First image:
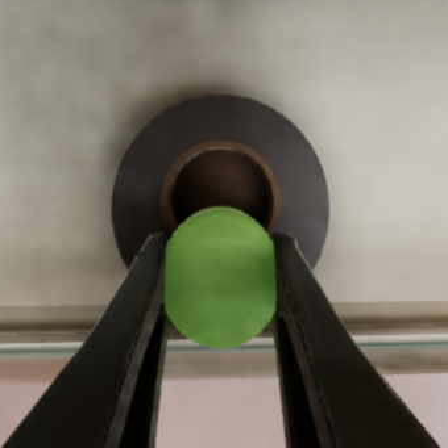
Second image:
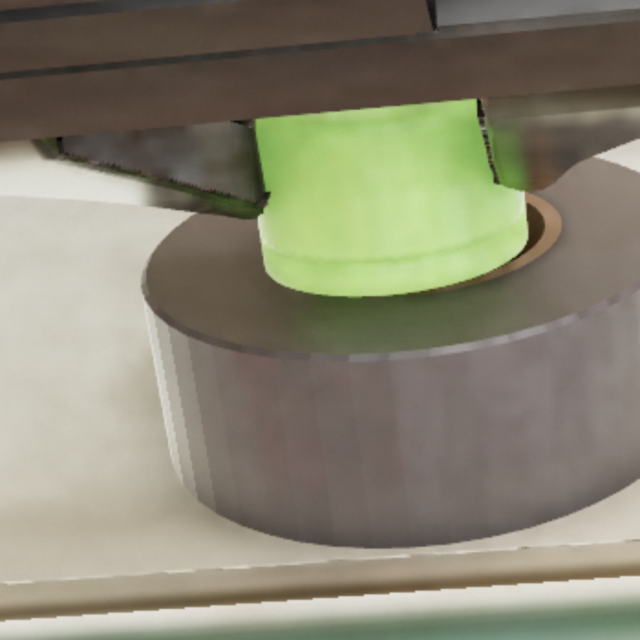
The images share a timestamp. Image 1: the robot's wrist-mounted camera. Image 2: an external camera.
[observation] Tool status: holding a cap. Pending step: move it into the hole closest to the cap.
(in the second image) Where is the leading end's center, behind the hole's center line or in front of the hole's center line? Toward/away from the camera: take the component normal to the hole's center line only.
in front
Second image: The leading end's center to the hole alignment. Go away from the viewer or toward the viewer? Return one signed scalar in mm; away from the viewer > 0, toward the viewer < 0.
16
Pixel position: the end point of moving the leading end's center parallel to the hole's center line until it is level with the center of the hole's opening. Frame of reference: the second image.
(401, 289)
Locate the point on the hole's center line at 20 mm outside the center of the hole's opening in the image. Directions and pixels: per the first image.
(221, 205)
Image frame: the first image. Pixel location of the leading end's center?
(220, 262)
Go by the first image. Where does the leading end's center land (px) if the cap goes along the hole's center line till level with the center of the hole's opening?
(220, 259)
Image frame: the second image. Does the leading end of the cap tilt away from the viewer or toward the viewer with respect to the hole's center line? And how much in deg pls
toward, 3 degrees
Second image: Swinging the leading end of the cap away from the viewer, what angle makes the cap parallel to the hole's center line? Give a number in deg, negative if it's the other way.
3
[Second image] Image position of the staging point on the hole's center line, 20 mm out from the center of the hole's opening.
(394, 78)
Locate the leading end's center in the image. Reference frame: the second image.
(397, 250)
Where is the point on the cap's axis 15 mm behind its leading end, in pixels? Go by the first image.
(220, 273)
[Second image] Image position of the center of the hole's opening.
(413, 235)
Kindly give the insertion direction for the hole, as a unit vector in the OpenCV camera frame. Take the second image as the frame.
[0.09, 0.93, 0.35]
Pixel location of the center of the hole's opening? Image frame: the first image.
(220, 200)
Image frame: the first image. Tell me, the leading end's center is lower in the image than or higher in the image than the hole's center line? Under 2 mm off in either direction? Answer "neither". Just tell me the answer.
lower
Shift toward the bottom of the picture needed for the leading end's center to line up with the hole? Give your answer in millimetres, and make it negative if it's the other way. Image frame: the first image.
-16
